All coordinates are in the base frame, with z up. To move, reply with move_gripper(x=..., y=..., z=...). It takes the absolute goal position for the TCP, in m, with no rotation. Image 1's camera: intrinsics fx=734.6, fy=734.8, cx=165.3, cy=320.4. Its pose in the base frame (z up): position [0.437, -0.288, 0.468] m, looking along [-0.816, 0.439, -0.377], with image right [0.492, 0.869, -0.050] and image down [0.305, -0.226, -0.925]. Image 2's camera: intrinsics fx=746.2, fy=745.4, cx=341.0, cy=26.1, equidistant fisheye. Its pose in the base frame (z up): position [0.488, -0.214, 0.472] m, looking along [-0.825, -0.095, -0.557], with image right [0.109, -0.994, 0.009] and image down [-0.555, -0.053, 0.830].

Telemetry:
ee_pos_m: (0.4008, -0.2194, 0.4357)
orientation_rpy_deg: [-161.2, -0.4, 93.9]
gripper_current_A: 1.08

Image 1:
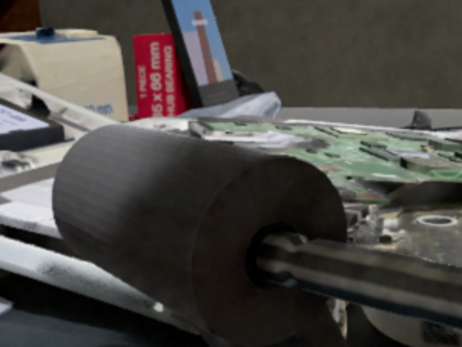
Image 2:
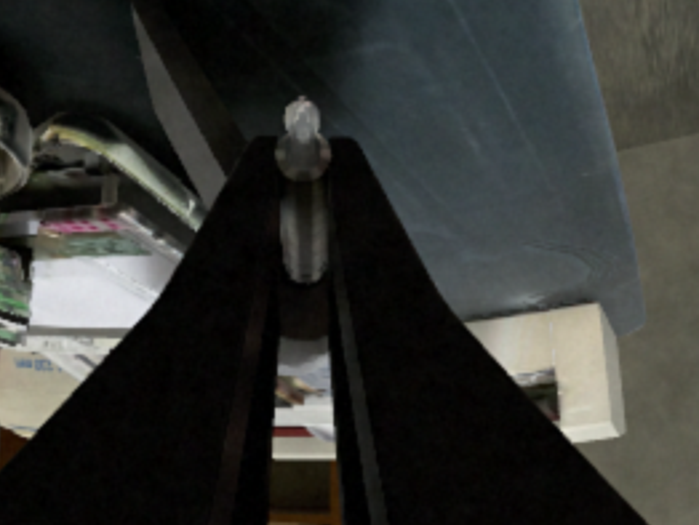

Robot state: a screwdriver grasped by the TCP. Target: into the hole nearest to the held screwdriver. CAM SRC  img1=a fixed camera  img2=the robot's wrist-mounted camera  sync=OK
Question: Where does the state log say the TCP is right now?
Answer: (0.4008, -0.2194, 0.4357)
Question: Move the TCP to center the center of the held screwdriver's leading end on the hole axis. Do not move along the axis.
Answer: move_gripper(x=0.4008, y=-0.2187, z=0.4354)
